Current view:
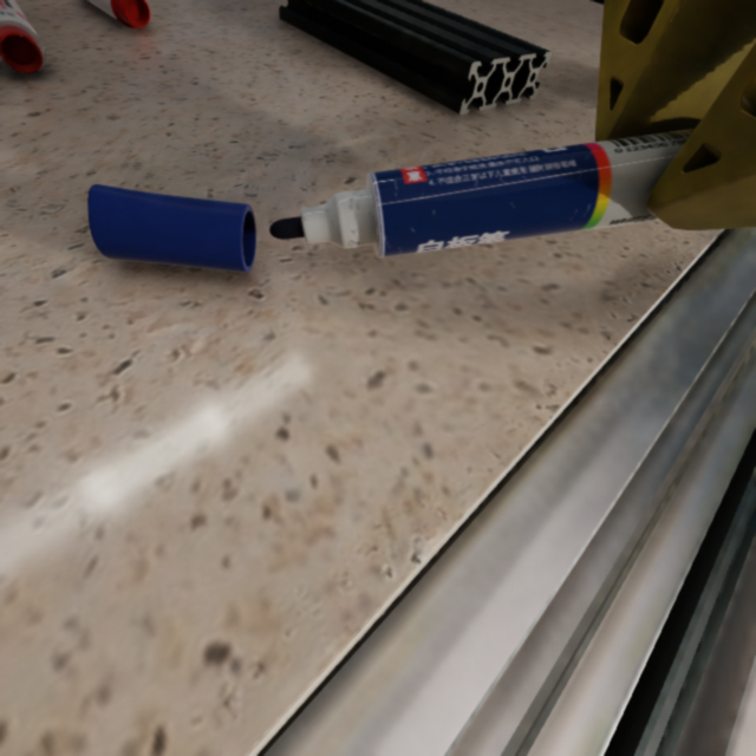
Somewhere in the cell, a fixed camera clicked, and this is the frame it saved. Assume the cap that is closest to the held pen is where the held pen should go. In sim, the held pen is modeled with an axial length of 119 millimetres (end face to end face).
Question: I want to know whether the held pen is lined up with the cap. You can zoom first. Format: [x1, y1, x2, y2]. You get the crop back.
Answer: [170, 100, 430, 360]
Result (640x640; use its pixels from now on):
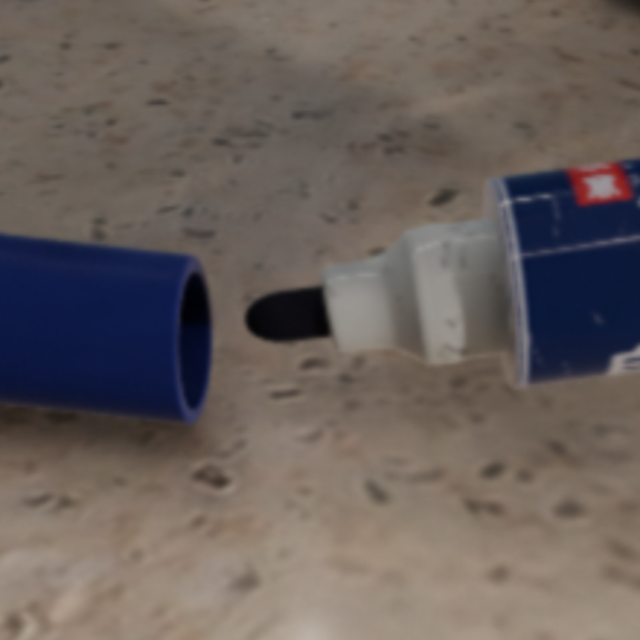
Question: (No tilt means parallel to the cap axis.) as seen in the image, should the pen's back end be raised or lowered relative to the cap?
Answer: it should be lowered.
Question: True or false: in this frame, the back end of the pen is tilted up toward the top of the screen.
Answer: True
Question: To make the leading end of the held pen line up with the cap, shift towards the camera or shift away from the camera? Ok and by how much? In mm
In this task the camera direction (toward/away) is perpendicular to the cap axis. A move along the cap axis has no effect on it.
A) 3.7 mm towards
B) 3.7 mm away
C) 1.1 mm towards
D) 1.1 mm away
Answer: B
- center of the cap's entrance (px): (195, 342)
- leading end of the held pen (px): (244, 322)
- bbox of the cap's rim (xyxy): [179, 272, 209, 409]
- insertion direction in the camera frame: [-0.99, -0.08, -0.08]
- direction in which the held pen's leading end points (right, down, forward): [-0.99, 0.16, -0.07]
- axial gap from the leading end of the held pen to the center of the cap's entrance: 5.3 mm
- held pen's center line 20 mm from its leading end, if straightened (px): (461, 345)
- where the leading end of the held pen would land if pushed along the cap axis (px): (186, 315)
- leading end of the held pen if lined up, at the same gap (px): (251, 348)
